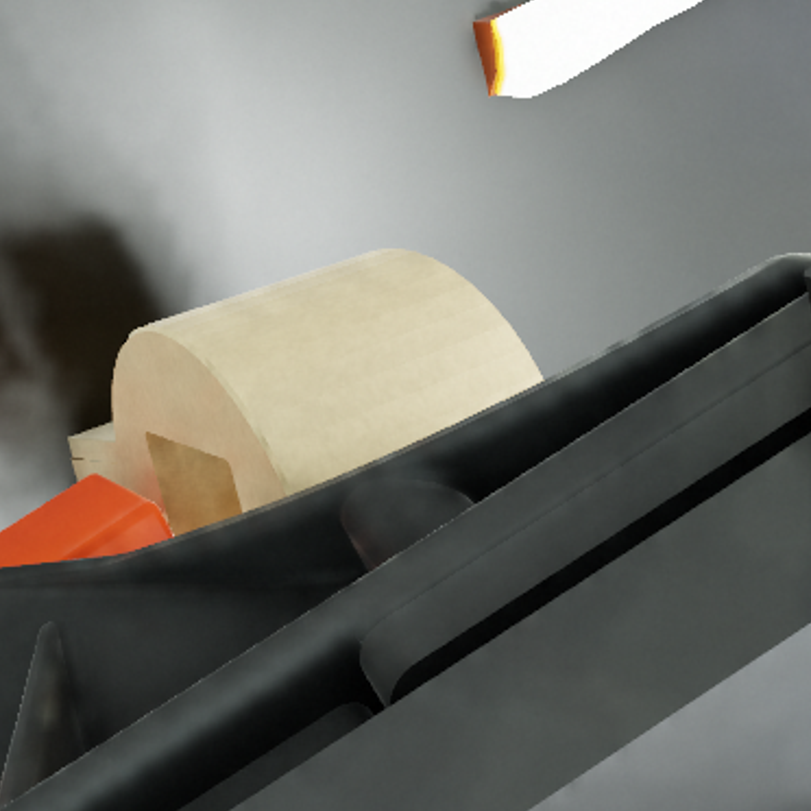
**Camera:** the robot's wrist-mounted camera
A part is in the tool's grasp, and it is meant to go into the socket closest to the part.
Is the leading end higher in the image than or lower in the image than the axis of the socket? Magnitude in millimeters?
0.7 mm lower
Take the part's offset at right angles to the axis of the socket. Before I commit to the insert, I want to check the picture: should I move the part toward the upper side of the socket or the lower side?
Move it toward the upper side in the picture.
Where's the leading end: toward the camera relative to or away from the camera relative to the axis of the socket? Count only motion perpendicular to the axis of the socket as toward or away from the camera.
away
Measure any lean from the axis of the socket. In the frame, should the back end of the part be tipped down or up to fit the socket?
up
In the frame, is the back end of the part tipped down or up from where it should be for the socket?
down
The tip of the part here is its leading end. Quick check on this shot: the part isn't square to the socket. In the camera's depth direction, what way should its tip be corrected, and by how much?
Away from the camera, 6°
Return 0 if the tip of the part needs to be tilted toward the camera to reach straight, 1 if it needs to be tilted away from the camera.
1
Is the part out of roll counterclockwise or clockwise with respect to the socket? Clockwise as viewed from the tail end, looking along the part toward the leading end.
counterclockwise
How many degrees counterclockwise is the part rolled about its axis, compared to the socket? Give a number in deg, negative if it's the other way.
+2
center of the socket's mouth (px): (207, 537)
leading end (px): (166, 559)
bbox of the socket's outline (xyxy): [143, 430, 279, 657]
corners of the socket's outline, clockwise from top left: (143, 430), (229, 460), (279, 657), (190, 599)
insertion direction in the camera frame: [0.85, -0.32, 0.41]
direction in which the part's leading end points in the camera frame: [0.79, -0.51, 0.33]
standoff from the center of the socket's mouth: 4.7 mm
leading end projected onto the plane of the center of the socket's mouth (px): (192, 548)
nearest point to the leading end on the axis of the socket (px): (180, 548)
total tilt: 13°
